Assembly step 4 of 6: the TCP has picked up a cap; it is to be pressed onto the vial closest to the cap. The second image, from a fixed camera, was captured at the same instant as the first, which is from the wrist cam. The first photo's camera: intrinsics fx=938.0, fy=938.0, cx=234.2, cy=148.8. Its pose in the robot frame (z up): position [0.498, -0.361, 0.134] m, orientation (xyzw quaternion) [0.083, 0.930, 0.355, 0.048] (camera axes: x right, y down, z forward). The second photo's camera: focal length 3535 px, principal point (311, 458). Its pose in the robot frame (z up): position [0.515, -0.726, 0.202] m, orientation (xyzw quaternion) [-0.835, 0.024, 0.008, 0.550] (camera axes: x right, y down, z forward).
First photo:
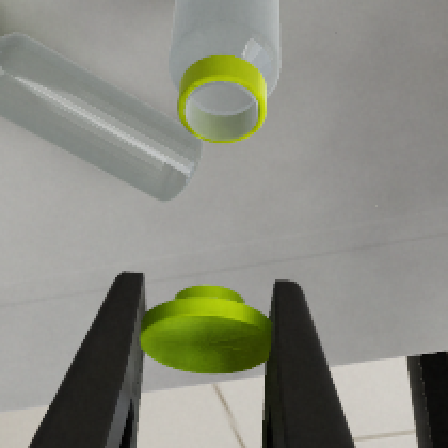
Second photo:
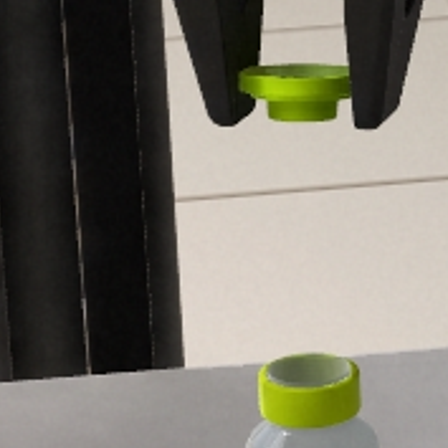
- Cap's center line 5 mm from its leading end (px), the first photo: (207, 336)
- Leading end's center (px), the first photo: (209, 301)
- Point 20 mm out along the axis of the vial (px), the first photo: (215, 201)
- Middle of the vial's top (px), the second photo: (308, 370)
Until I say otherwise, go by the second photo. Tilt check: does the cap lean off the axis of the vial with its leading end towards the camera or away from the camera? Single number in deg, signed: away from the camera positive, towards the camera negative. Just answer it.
-10.9
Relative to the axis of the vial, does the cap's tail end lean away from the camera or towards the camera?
Away
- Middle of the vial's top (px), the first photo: (221, 111)
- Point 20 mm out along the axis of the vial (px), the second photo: (303, 235)
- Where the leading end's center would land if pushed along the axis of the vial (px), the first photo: (220, 125)
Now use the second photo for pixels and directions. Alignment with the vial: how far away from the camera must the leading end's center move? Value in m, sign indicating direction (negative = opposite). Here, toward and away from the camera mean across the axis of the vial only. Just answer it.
-0.0027
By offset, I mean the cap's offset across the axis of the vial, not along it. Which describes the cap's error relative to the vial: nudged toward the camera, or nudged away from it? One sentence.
It's nudged away from the camera.
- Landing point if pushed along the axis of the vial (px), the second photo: (313, 363)
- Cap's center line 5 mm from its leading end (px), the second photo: (302, 81)
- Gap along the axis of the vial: 0.0359 m
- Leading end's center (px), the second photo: (302, 118)
